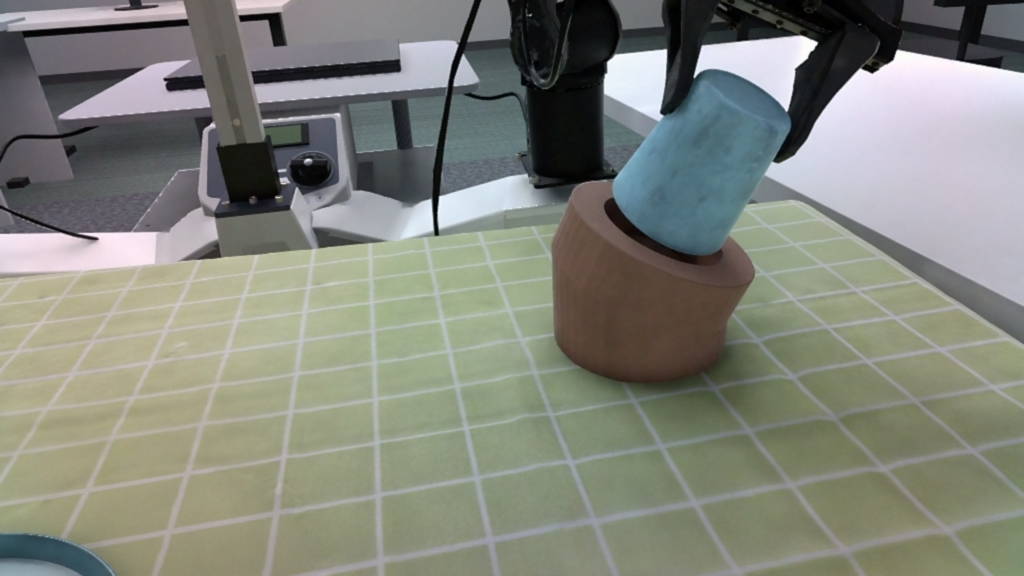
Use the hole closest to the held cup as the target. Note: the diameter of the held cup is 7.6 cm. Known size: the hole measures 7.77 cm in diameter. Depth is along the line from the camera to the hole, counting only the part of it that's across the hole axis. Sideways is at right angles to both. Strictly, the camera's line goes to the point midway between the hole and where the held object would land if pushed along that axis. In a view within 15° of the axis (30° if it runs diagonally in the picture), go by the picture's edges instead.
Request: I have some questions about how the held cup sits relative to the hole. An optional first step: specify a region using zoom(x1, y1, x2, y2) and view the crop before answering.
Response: zoom(540, 10, 830, 300)
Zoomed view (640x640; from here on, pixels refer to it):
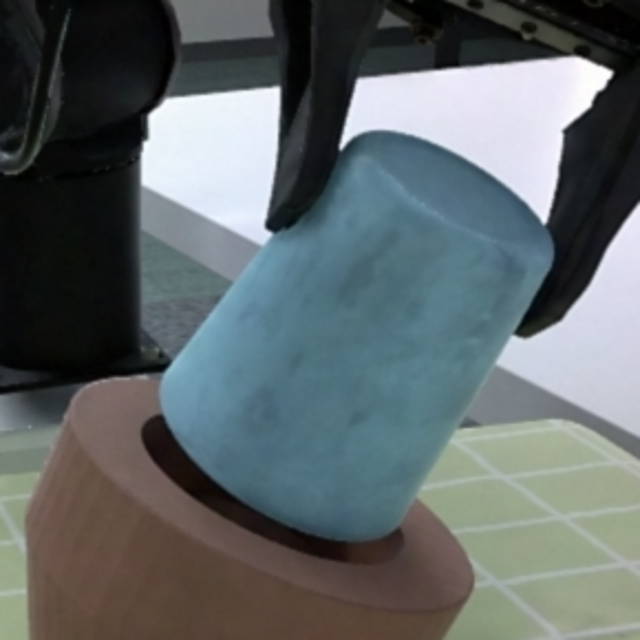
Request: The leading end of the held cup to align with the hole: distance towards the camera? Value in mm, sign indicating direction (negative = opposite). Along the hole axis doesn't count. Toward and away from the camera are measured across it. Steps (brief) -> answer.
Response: Leading end at (282, 445), hole at (272, 483)
Gap along the axis ≈ 8.1 mm
Pushed straight in, it lands at (269, 470)
Its miss has a component of 10.4 px farther from the camera
Scale that way ≈ 1.24 px/mm
Offset = 10.4 / 1.24 = 8.4 mm
Final answer: 8.4
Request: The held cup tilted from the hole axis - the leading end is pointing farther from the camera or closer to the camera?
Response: farther
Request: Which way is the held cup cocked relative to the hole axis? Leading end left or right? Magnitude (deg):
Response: left, 7°
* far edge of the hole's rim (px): (293, 443)
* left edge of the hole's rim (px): (144, 422)
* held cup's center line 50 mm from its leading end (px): (383, 299)
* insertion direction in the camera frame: [-0.33, 0.81, 0.49]
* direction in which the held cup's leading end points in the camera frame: [-0.37, 0.68, 0.64]
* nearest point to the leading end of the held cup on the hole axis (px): (285, 458)
